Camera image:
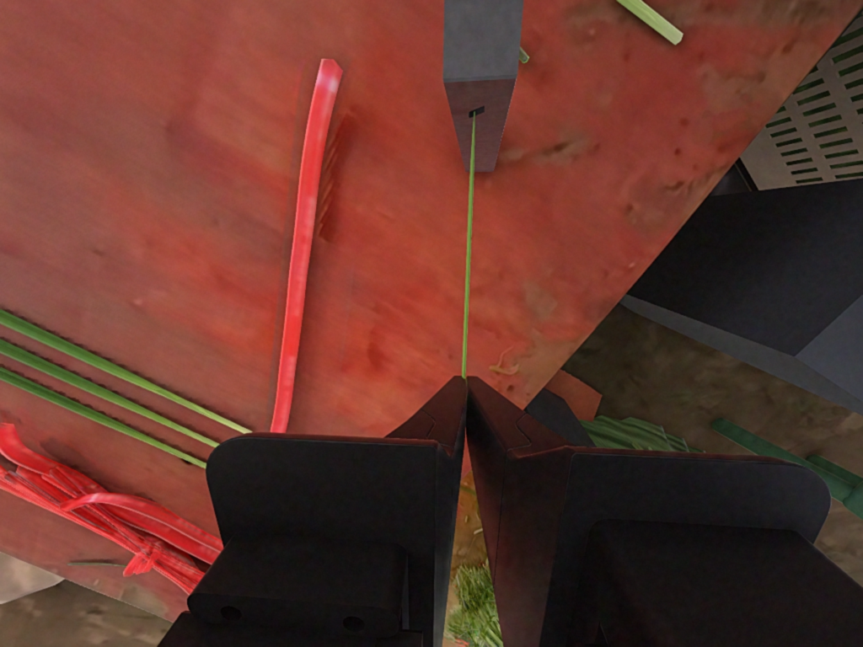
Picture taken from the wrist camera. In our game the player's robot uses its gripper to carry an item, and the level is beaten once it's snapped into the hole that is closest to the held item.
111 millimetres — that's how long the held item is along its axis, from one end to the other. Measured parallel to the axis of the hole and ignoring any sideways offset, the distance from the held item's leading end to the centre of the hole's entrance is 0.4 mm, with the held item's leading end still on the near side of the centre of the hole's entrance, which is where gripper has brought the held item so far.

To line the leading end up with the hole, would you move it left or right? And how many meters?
right, 0.001 m
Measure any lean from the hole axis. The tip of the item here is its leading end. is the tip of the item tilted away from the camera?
yes
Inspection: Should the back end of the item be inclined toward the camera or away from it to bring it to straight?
The back end should be inclined 4° away from the camera.
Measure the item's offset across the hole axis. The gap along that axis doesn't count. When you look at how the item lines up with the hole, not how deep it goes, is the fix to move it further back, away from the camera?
Yes
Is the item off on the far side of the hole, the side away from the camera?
No
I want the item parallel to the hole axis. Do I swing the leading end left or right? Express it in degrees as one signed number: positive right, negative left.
0
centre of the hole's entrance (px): (476, 112)
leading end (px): (474, 111)
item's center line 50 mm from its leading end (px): (467, 286)
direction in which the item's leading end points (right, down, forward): [0.01, -0.97, -0.23]
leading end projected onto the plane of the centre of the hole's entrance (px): (474, 109)
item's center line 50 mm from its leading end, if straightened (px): (466, 284)
